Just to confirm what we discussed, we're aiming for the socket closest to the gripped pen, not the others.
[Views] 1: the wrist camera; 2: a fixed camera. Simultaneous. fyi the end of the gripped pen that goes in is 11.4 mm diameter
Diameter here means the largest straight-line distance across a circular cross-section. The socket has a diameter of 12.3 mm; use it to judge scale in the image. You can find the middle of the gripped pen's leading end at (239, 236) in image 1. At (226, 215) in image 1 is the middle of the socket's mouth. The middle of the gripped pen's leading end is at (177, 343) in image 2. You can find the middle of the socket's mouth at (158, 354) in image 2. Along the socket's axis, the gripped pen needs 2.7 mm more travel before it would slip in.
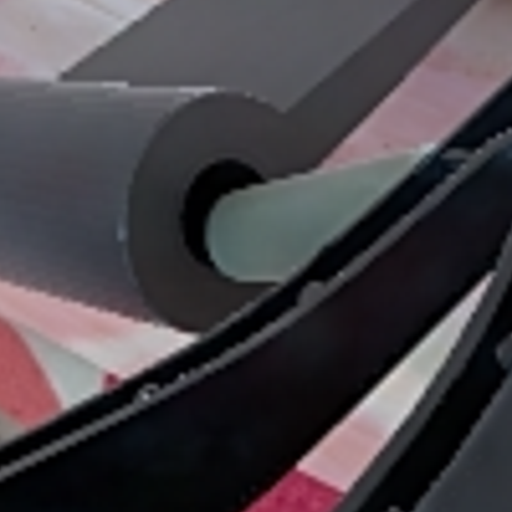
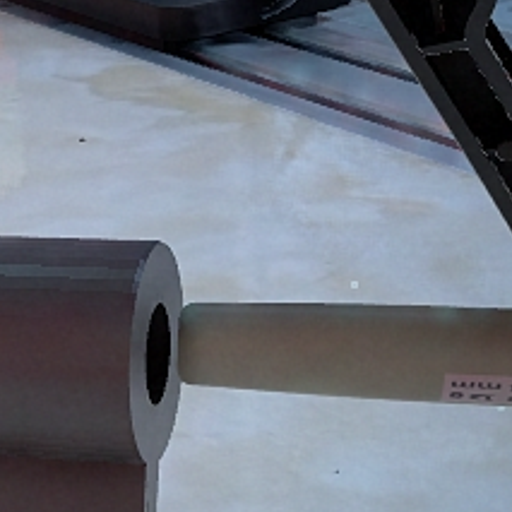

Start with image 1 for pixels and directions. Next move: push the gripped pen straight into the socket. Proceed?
No. Tilt the gripped pen's back end 9.2 deg down in the image and 8.9 deg away from the camera, pivoting on its leading end. Move the gripped pen 2.1 mm up in the image. Then push it straight in.
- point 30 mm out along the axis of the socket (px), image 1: (431, 244)
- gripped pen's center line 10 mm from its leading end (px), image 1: (292, 229)
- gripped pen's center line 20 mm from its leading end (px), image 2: (349, 350)
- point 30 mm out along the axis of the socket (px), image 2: (413, 366)
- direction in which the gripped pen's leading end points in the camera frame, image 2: [-0.99, -0.05, 0.14]
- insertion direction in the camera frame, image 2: [-0.93, -0.05, 0.36]
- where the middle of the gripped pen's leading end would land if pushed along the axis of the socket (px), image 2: (155, 342)
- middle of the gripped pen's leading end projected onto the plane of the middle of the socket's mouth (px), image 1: (223, 234)
